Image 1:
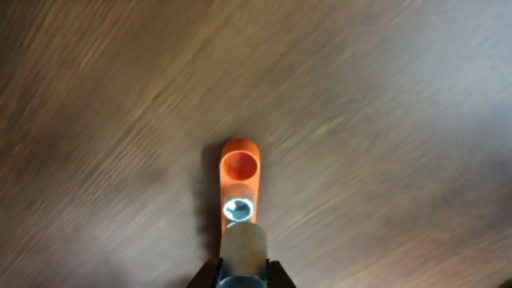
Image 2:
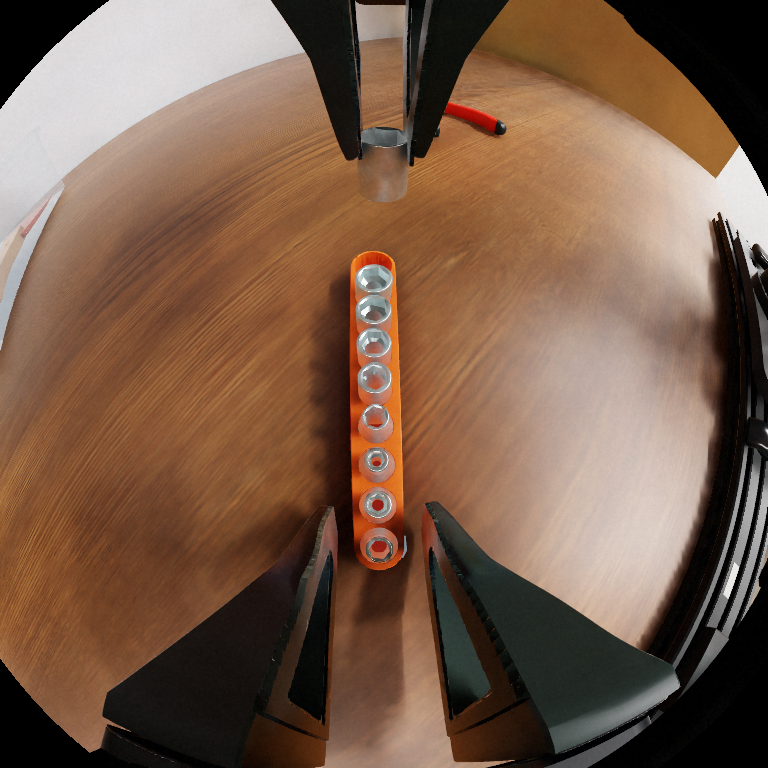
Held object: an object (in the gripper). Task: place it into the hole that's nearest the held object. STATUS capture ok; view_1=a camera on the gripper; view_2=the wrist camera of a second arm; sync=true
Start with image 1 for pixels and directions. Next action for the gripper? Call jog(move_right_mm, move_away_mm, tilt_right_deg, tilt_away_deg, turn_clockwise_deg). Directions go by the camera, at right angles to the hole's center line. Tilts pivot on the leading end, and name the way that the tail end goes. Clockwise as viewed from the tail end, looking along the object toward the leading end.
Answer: jog(-3.1, -2.3, 0, 0, 0)
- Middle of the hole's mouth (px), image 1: (239, 166)
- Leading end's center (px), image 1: (244, 236)
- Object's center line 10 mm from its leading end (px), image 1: (243, 260)
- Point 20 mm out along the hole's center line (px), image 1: (238, 194)
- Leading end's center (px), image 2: (382, 190)
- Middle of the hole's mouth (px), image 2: (372, 265)
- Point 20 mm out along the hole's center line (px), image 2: (372, 229)
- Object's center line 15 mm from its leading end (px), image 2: (383, 151)
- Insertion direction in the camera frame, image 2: [-0.02, 0.38, 0.93]
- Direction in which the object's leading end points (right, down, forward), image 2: [-0.03, 0.37, 0.93]
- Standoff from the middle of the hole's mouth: 39.8 mm
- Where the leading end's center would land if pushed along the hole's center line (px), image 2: (380, 268)
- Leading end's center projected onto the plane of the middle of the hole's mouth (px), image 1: (246, 171)
